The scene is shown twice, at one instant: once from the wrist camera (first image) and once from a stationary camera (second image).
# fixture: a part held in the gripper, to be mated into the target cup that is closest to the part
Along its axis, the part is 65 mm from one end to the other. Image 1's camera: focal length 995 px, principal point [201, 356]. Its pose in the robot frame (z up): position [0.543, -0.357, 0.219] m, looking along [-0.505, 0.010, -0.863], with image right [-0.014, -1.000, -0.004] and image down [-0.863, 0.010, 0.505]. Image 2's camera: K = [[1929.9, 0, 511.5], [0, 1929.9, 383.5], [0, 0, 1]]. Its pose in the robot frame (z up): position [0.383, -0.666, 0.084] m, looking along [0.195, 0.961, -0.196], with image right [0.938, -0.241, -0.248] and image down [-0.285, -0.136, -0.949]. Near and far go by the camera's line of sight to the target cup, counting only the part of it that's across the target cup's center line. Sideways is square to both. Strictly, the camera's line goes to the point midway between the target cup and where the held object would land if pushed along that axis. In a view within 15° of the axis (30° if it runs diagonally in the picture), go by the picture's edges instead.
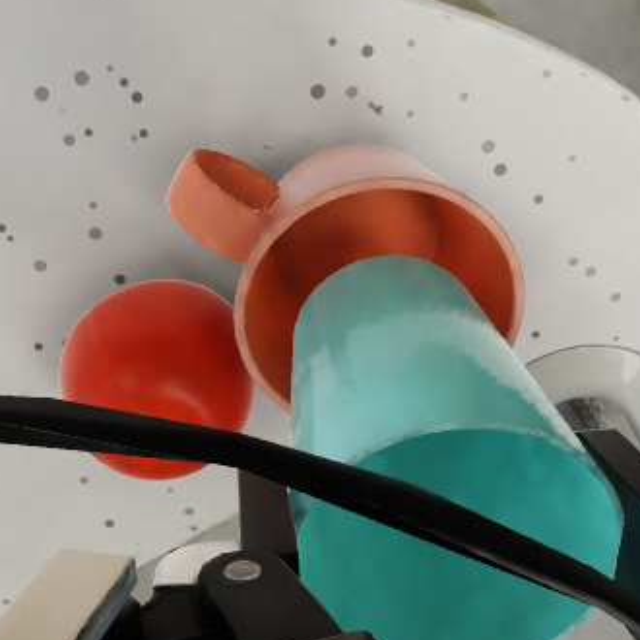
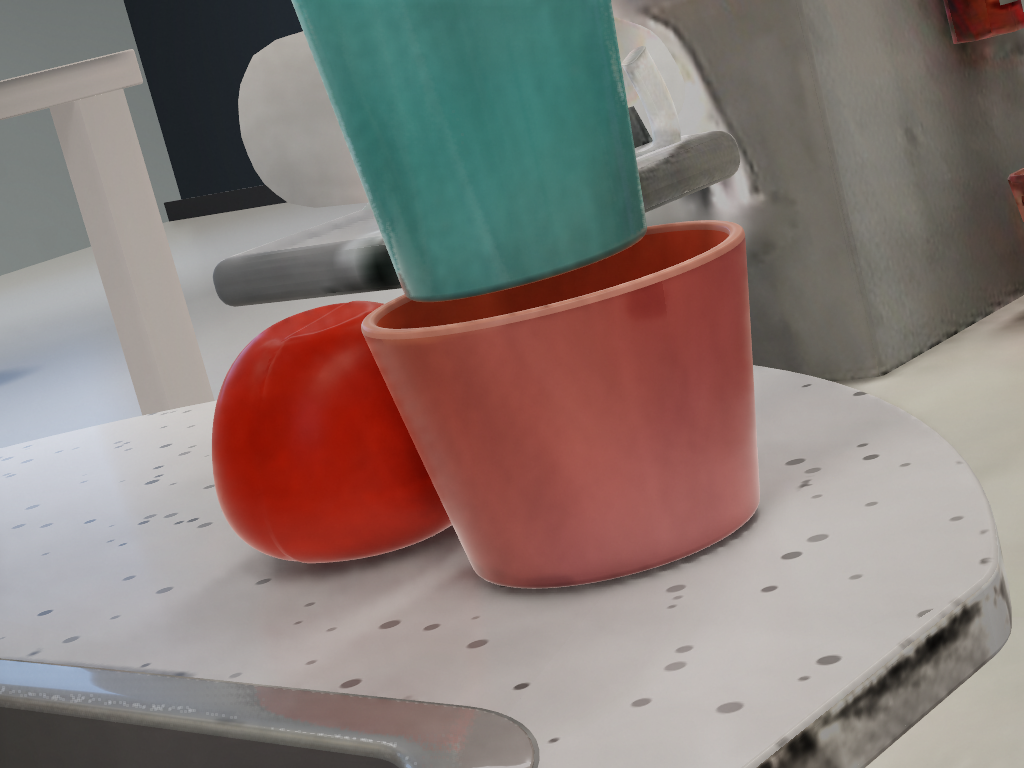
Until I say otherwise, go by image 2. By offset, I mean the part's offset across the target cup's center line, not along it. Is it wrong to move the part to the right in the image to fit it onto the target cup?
No
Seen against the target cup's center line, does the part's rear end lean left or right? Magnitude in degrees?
left, 0.8 degrees
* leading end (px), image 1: [385, 336]
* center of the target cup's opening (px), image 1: [378, 316]
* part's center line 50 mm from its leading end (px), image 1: [432, 494]
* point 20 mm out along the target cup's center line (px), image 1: [395, 367]
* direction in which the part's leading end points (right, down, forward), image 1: [0.01, -0.52, 0.86]
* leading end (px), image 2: [527, 266]
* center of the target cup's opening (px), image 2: [550, 272]
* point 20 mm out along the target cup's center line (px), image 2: [516, 141]
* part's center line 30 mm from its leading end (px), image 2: [473, 67]
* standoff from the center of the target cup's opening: 2 mm
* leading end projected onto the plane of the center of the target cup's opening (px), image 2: [530, 279]
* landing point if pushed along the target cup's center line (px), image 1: [383, 331]
